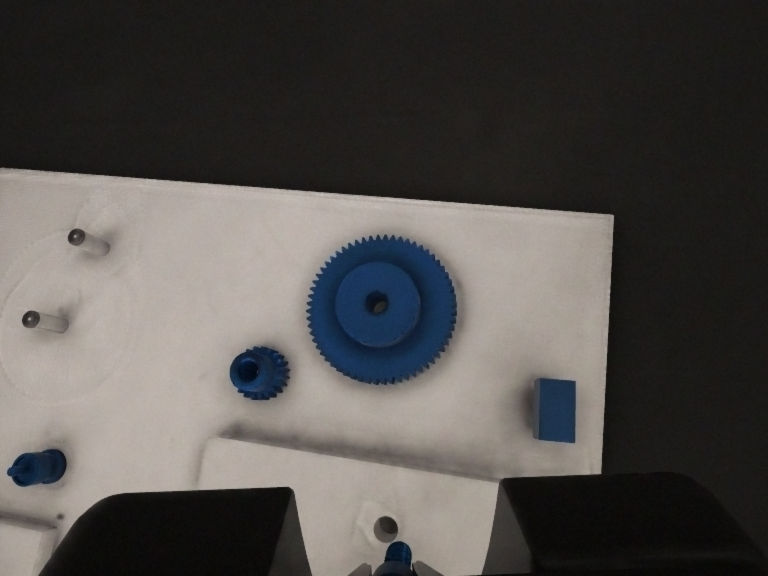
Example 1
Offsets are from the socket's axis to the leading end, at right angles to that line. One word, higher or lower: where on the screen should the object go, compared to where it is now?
higher

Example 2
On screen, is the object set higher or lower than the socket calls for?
lower

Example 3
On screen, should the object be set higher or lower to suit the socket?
higher

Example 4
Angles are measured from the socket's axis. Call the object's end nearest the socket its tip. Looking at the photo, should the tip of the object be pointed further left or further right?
It should be pointed further right.

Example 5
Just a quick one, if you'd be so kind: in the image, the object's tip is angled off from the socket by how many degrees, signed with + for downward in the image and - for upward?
-8°

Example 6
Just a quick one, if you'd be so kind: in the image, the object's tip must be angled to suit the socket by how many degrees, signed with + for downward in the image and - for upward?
+8°

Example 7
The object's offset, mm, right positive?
7.5 mm
